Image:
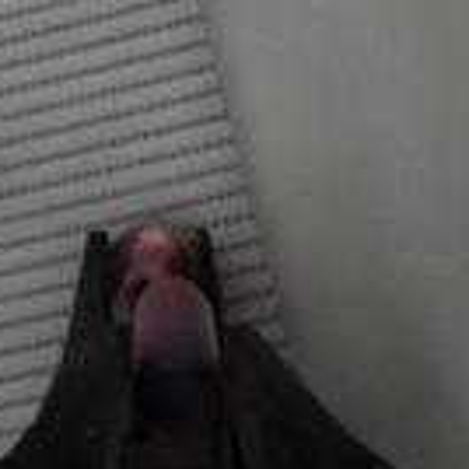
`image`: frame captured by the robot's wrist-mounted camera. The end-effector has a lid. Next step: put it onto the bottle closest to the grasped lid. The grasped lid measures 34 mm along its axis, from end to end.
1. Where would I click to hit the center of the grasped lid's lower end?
(173, 312)
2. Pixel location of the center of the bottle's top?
(143, 299)
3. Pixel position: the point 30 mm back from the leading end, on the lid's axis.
(177, 392)
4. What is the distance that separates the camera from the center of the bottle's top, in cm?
14.0 cm
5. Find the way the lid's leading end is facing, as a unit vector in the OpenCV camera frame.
[0.03, -0.12, 0.99]
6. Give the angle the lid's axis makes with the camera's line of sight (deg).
24°
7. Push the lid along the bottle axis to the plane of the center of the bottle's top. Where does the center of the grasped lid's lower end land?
(173, 295)
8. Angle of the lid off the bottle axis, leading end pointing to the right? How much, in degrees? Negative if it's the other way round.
-1
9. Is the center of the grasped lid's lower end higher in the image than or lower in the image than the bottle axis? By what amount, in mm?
higher, 1.0 mm
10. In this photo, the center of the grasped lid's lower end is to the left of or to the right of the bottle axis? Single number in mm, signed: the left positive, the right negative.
-7.2
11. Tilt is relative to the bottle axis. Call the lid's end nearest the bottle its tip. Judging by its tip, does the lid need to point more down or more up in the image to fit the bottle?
down
